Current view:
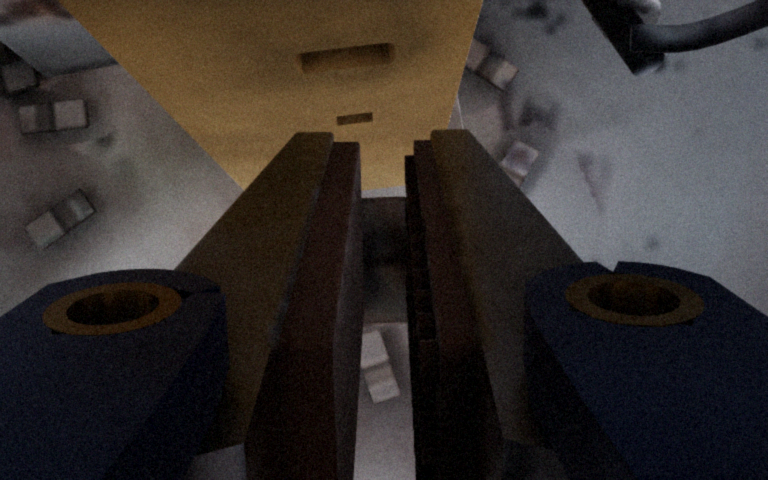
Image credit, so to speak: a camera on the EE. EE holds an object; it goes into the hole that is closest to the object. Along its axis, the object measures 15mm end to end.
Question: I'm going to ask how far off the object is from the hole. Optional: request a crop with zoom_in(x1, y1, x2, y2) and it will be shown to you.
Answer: zoom_in(160, 40, 550, 430)
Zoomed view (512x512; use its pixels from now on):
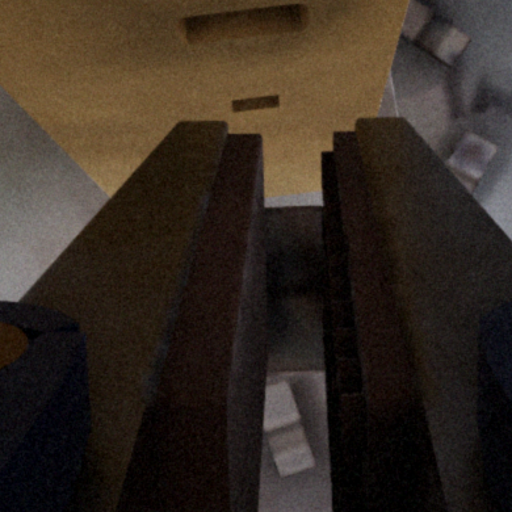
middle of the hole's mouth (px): (242, 24)
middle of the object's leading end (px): (290, 207)
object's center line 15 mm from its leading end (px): (296, 370)
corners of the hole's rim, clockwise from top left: (171, 18), (310, 1), (309, 29), (180, 45)
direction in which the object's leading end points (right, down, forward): [-0.04, -0.99, 0.13]
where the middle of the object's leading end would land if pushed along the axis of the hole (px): (268, 31)
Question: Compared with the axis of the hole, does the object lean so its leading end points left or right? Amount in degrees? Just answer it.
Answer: right, 5°
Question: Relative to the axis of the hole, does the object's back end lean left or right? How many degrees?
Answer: left, 5°
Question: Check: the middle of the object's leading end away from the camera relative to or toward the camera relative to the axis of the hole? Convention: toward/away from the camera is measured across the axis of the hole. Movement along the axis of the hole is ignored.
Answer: away
